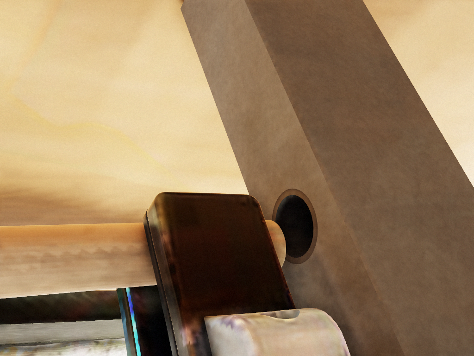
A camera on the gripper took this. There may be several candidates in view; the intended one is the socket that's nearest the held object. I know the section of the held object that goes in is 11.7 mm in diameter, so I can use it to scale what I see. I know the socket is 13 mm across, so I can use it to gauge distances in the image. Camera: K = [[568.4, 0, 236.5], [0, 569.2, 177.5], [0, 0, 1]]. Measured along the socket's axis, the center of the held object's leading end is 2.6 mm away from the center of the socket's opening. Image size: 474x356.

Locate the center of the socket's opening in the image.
(293, 226)
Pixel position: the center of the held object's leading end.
(271, 247)
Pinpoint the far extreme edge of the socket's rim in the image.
(275, 228)
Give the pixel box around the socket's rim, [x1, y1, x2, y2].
[275, 194, 313, 257]
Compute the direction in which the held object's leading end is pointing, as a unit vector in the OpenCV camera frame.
[0.85, 0.02, 0.53]
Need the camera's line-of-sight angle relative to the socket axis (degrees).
52.9
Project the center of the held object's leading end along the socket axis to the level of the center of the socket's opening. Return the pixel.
(281, 246)
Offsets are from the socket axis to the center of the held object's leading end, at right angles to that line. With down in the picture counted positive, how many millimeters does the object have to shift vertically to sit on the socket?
-3.9 mm
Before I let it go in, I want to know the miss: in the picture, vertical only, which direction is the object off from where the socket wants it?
Down
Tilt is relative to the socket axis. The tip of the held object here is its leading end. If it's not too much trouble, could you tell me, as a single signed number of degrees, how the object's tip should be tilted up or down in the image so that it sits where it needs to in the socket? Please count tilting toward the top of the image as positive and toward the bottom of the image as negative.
+1.9°
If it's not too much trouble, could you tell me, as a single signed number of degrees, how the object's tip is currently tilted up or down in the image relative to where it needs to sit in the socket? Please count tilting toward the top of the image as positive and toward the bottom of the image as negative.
-1.9°
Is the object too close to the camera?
No.
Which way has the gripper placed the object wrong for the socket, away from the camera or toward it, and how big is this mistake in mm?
Away from the camera, 4.9 mm.
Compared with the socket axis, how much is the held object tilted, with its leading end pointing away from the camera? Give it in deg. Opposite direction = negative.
0.4
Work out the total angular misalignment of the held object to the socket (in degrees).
2.0
